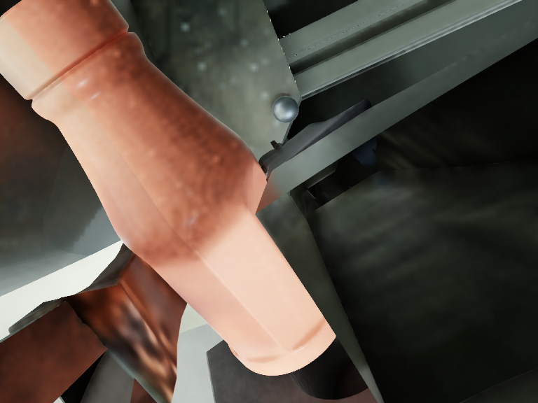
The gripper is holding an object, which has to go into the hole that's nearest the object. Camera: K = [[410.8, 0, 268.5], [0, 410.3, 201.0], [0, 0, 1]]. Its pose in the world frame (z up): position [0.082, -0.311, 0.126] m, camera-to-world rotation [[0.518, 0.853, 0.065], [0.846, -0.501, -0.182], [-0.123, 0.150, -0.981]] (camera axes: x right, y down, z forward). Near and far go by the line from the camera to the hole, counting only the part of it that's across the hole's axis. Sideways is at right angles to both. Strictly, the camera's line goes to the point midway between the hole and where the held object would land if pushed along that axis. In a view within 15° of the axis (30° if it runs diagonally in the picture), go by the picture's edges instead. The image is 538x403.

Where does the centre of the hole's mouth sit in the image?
[340, 337]
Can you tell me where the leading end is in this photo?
[292, 318]
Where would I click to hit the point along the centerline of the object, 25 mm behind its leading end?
[230, 244]
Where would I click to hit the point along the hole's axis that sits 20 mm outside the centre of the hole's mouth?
[299, 283]
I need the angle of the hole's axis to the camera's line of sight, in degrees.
43
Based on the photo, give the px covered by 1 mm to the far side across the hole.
3.3
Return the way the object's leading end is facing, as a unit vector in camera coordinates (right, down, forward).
[0.53, 0.72, 0.45]
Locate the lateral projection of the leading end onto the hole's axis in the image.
[318, 307]
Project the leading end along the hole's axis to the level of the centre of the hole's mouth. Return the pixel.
[315, 346]
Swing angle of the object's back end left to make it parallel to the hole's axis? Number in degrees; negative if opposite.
0
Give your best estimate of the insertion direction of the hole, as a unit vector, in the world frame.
[0.92, 0.00, -0.39]
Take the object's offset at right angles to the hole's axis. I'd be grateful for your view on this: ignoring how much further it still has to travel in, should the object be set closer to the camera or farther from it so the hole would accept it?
closer
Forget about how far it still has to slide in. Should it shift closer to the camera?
Yes
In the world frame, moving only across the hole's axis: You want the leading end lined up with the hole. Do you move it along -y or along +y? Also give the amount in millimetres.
6.6 mm +y
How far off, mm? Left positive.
6.1 mm
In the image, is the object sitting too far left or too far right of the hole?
Left
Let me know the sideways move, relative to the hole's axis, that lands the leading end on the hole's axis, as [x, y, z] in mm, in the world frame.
[0.3, 6.6, 0.7]
